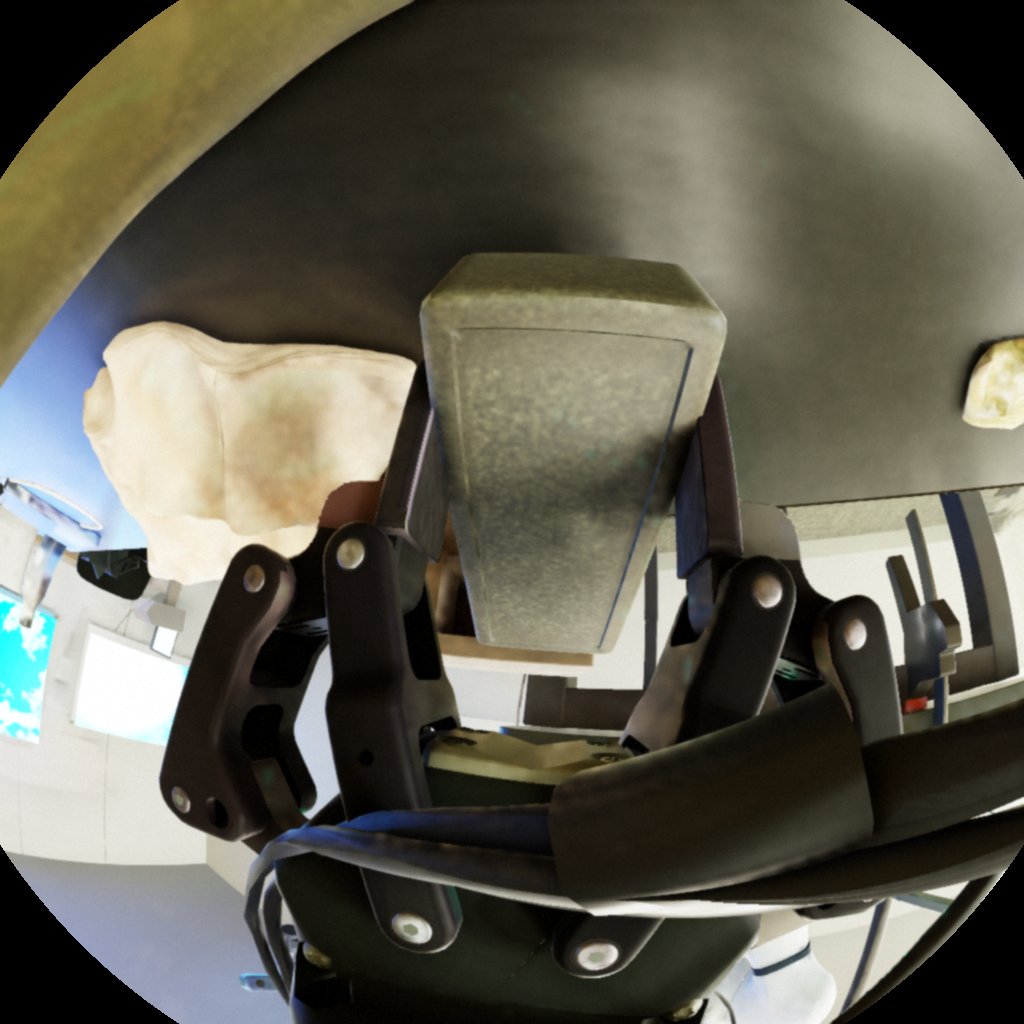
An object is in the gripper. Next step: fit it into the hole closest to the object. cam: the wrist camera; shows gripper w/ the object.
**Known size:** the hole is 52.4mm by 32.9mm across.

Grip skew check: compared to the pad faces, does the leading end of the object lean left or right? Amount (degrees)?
Left, 2.4°

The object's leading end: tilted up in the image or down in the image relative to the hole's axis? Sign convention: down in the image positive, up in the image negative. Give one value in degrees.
15.7

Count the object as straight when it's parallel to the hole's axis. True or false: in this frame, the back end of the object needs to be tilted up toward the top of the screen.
False

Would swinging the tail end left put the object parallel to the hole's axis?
Yes

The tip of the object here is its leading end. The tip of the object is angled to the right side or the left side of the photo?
It is angled to the left side.

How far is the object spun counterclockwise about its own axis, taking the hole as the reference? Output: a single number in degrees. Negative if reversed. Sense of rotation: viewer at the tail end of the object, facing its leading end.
-1.2

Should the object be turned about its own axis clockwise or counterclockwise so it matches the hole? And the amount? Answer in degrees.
Counterclockwise, 1.2°

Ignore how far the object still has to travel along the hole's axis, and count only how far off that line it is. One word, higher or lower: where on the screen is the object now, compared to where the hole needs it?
lower

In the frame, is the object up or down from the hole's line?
It's down from the line in the frame.

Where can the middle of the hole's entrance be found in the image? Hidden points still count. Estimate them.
(502, 598)

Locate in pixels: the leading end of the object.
(545, 616)

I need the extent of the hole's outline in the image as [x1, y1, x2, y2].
[432, 554, 570, 643]

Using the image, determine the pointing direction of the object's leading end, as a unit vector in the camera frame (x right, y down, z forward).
[0.02, 0.67, 0.74]

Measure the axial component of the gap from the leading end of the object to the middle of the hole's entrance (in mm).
3.3 mm

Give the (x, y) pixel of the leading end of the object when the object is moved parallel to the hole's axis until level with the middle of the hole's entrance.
(545, 618)

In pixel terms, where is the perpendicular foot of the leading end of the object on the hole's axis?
(501, 596)
